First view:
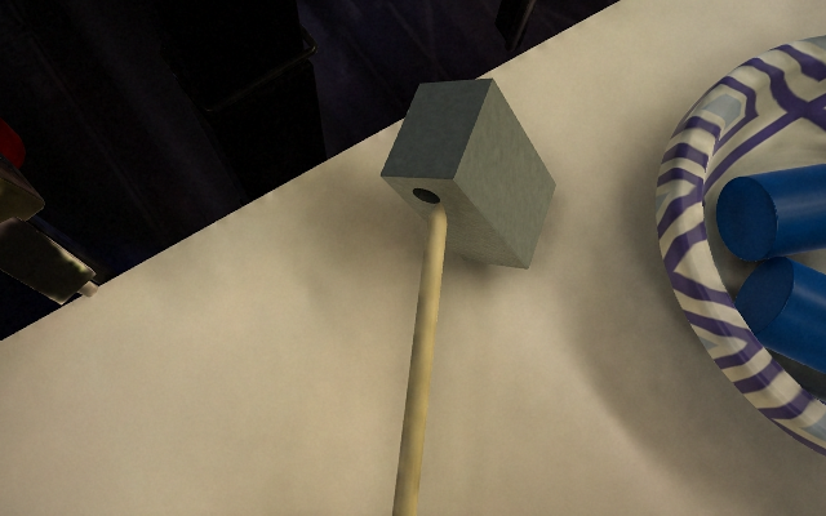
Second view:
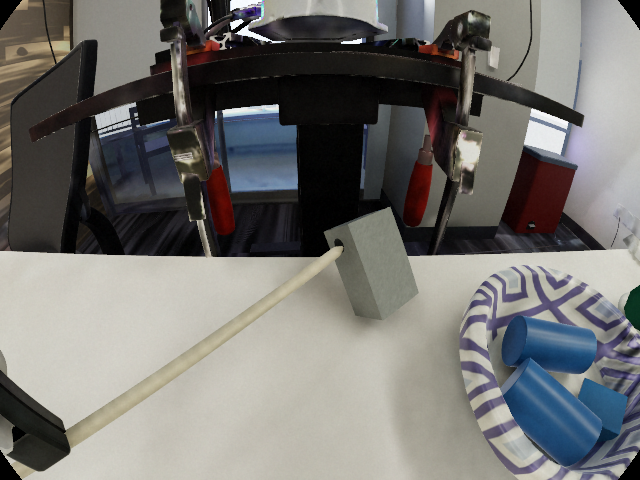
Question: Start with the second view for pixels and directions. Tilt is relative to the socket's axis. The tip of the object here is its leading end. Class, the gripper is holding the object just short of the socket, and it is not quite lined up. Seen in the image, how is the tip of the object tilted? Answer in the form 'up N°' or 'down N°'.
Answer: up 9°
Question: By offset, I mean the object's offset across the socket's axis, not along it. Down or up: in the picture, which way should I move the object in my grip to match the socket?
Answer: up
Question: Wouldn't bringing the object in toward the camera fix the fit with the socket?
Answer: No
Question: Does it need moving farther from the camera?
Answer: Yes.
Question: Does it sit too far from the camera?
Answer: No.
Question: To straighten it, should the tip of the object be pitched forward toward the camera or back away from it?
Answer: The tip should be pitched forward toward the camera.
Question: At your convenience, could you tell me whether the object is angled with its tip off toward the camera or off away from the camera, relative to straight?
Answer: Away
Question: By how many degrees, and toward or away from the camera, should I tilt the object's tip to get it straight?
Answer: 11 degrees, toward the camera.
